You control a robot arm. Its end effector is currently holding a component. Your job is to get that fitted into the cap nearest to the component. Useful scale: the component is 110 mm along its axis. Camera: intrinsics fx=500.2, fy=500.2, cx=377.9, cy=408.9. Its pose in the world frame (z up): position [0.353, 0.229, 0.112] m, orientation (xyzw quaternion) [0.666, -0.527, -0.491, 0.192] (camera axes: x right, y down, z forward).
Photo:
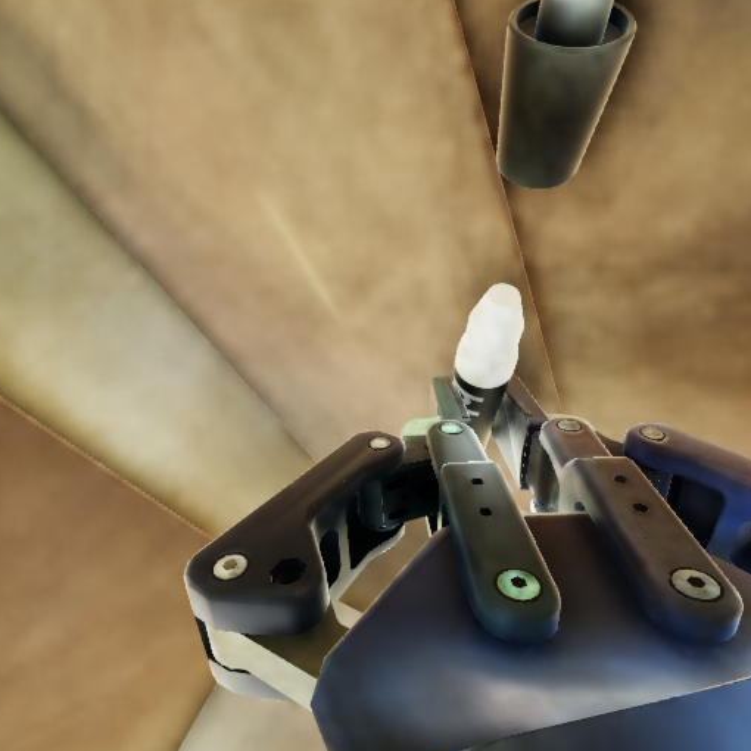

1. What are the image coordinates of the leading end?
(503, 295)
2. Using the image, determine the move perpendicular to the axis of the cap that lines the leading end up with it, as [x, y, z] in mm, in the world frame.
[0.0, 0.5, -2.9]
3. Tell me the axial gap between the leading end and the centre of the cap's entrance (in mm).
33.2
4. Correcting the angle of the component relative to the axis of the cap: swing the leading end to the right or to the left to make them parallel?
Left
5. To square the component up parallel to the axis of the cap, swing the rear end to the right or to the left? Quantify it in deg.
2° right
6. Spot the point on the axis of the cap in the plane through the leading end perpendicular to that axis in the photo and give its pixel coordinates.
(505, 286)
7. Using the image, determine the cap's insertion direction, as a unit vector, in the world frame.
[1.00, 0.00, 0.01]
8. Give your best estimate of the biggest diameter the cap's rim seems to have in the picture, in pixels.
78
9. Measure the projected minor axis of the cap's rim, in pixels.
46
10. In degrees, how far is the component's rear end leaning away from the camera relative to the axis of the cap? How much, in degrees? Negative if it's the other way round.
-1
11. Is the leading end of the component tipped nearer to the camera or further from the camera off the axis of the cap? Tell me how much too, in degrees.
1° further
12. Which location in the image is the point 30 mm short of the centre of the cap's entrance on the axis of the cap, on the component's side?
(508, 277)
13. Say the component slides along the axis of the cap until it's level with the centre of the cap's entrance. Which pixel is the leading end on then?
(534, 172)
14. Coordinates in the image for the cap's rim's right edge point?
(575, 168)
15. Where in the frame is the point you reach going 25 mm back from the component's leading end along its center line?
(486, 356)
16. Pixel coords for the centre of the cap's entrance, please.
(536, 163)
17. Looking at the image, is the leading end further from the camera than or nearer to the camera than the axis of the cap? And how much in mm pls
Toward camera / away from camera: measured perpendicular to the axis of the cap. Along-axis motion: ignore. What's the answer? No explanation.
2.9 mm nearer
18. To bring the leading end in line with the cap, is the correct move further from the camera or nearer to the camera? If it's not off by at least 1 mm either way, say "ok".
Further
